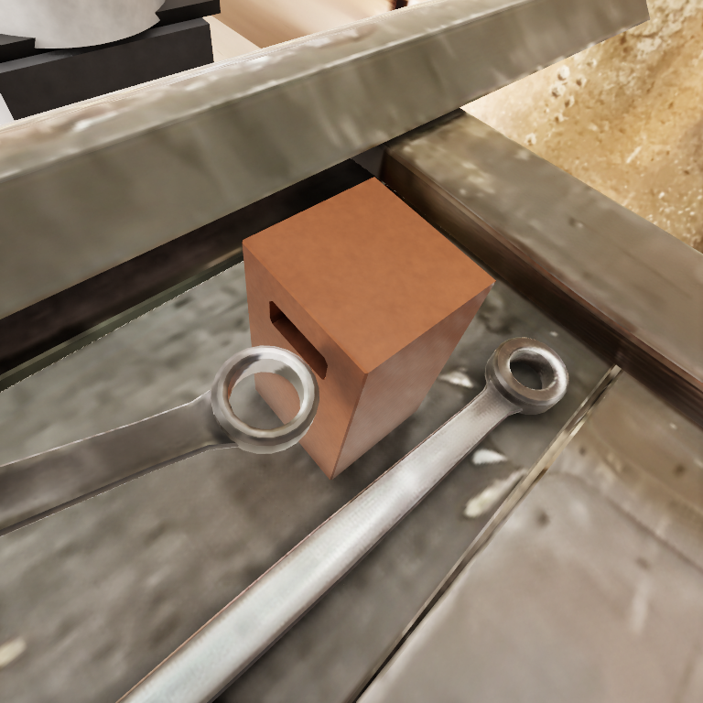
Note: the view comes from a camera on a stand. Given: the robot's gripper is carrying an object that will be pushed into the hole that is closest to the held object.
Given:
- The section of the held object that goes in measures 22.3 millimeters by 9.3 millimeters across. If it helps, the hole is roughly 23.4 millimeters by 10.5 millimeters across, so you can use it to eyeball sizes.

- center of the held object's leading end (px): (313, 381)
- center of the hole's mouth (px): (297, 340)
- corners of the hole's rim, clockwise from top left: (269, 297), (328, 362), (324, 382), (269, 321)
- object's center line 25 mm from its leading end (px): (201, 422)
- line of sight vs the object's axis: 74 deg
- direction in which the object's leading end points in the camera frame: [0.88, -0.32, 0.36]
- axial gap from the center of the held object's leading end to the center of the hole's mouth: 7 mm
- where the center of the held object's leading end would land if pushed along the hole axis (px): (337, 364)
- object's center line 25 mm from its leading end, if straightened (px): (215, 447)
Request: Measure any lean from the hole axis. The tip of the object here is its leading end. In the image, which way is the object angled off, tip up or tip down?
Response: Tip down
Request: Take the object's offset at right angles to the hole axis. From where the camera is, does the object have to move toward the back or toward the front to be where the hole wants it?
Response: back
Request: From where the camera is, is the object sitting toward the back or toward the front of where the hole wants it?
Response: front
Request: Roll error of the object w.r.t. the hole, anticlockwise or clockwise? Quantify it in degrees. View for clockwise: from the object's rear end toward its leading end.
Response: clockwise, 7 deg
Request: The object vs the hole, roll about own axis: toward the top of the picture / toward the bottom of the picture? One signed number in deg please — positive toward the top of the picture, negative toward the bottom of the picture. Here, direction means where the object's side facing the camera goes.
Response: -7
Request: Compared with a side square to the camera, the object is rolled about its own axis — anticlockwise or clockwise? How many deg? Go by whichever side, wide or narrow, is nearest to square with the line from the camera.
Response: anticlockwise, 18 deg
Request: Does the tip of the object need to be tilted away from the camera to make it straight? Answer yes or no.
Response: yes
